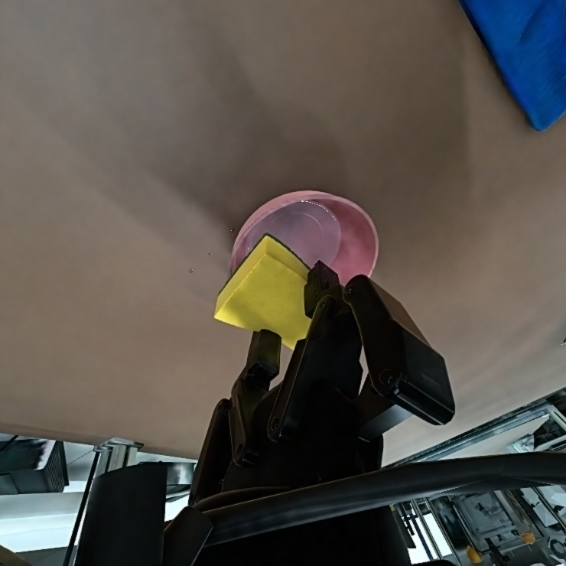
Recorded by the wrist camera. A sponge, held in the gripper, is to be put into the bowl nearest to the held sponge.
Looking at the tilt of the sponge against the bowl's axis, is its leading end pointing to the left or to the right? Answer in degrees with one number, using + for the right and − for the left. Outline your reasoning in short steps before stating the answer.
Leading end at (290, 292)
30 mm back along its center line: (294, 317)
If it were straight, that would be at (299, 317)
The difference has a component of 5.2 px to the left
At about 1.3 px/mm, that's 5.2 / 1.3 = 4.0 mm
Its rear end leans asin(4.0 / 30) = 8° that way, so its leading end points to the right
Answer: 8

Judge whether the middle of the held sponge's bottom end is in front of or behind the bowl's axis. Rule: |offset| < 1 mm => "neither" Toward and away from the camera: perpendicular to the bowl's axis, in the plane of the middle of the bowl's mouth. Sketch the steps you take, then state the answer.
Leading end at (290, 292), bowl at (307, 272)
Gap along the axis ≈ 11.0 mm
Pushed straight in, it lands at (287, 284)
Its miss has a component of 2.8 px away from the viewer
Scale that way ≈ 0.85 px/mm
Offset = 2.8 / 0.85 = 3.3 mm
Answer: behind

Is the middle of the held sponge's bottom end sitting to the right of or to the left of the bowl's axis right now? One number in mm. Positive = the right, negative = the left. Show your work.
Leading end at (290, 292), bowl at (307, 272)
Gap along the axis ≈ 11.0 mm
Pushed straight in, it lands at (287, 284)
Its miss has a component of 22.2 px to the left
Scale that way ≈ 1.13 px/mm
Offset = 22.2 / 1.13 = 19.6 mm
Answer: -19.6

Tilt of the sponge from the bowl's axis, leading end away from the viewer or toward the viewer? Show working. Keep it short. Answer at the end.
Leading end at (290, 292)
30 mm back along its center line: (294, 317)
If it were straight, that would be at (299, 317)
The difference has a component of 2.0 px toward the viewer
At about 0.85 px/mm, that's 2.0 / 0.85 = 2.4 mm
Its rear end leans asin(2.4 / 30) = 5° that way, so its leading end points away from the viewer
Answer: away

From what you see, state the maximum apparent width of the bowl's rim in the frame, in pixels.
151

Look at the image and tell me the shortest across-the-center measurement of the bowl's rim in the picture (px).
115

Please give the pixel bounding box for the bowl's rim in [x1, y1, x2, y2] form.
[232, 199, 376, 323]

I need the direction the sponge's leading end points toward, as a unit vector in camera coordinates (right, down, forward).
[-0.09, -0.63, 0.77]

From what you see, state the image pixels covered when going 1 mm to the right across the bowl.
1.1

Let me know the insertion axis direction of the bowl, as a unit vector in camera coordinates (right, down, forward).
[-0.24, -0.64, 0.73]

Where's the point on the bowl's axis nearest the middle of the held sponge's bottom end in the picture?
(310, 280)
